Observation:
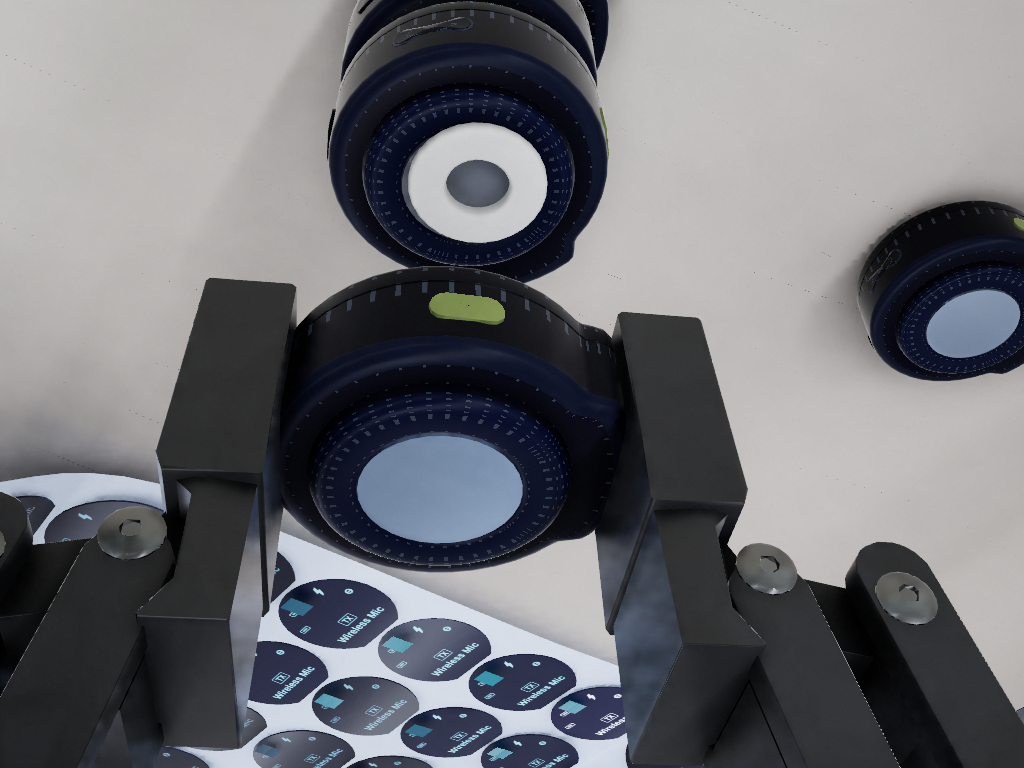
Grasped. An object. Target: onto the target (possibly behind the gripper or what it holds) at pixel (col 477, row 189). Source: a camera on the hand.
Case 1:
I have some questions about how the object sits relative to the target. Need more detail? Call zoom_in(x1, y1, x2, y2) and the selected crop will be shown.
zoom_in(220, 20, 800, 600)
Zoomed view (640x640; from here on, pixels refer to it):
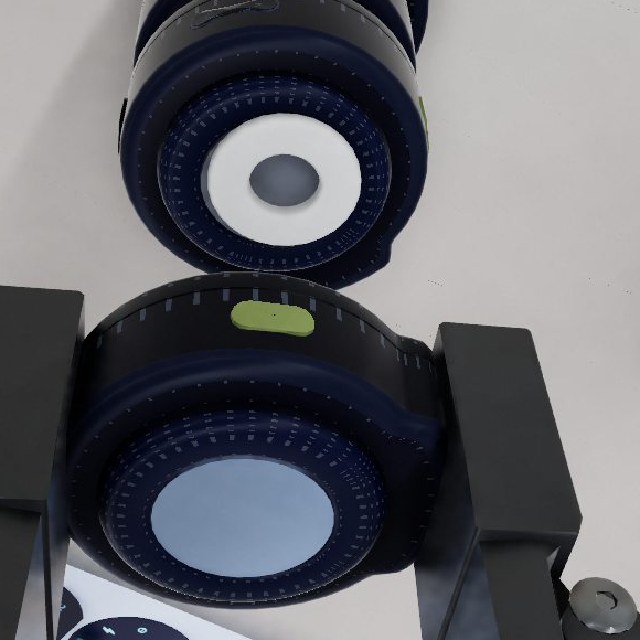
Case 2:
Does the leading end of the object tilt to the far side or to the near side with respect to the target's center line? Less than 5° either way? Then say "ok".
ok
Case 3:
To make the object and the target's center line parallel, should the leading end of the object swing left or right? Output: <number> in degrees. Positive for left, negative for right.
-1
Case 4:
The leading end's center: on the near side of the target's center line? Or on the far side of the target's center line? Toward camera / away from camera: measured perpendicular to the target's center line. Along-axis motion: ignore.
Far side
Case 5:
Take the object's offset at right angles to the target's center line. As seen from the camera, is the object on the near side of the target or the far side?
far
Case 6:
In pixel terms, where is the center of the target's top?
(284, 187)
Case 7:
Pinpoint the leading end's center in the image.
(255, 408)
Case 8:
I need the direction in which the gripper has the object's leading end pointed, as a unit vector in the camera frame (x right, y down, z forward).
[-0.04, -0.70, 0.71]
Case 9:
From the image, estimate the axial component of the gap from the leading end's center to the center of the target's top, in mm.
23 mm
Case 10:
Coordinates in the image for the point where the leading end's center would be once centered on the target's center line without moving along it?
(284, 354)
